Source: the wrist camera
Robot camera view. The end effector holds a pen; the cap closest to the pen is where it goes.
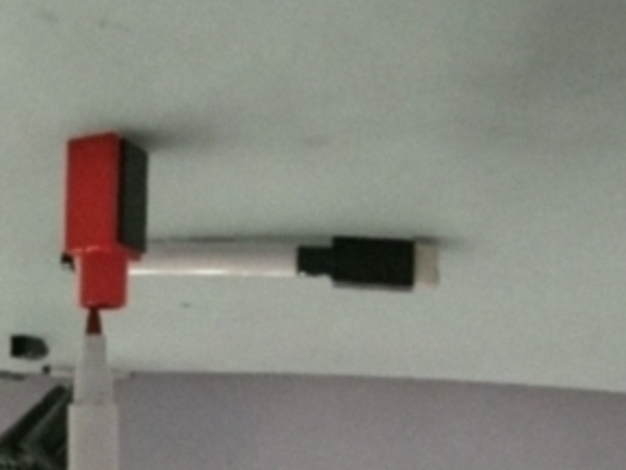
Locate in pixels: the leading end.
(93, 308)
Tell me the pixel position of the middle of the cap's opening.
(102, 306)
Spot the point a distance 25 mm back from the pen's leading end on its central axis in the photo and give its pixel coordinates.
(93, 440)
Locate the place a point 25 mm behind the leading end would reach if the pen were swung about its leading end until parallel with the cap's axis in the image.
(91, 440)
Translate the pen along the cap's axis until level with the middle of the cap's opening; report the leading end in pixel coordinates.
(93, 304)
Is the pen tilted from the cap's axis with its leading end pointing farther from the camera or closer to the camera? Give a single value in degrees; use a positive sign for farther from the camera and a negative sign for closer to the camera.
0
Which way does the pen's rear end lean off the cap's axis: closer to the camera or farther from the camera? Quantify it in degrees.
0 deg
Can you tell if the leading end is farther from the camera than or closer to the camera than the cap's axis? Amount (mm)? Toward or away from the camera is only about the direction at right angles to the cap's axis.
Can't tell exactly from this view: probably between 12.0 mm closer and 1.0 mm closer. A closer look or another angle would help.
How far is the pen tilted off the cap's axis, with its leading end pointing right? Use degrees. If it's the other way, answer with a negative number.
-1
